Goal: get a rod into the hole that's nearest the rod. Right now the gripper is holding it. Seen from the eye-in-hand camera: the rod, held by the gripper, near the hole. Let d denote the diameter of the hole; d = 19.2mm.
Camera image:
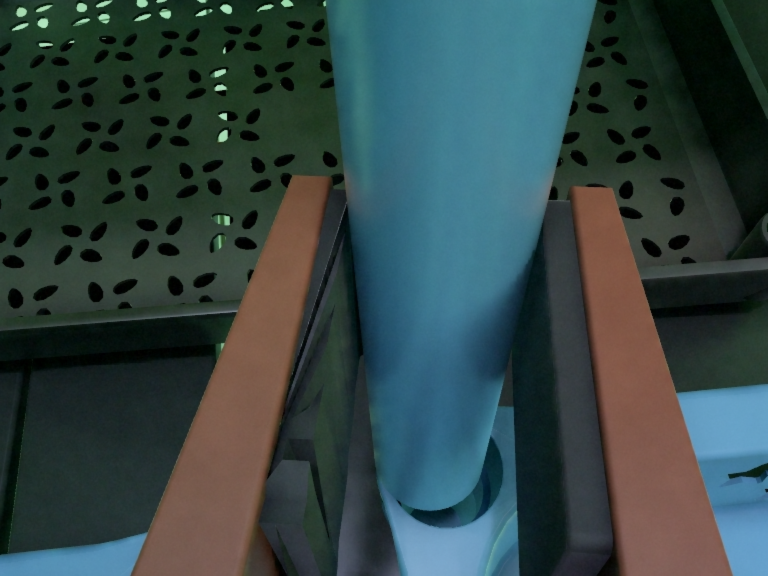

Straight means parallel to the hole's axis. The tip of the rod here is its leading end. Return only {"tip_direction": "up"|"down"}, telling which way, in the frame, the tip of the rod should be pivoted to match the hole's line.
{"tip_direction": "up"}
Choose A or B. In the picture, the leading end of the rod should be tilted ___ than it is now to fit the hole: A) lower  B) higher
B
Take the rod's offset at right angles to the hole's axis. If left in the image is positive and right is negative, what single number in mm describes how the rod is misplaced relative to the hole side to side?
+3 mm
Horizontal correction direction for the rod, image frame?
right
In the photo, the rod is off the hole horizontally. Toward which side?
The left side
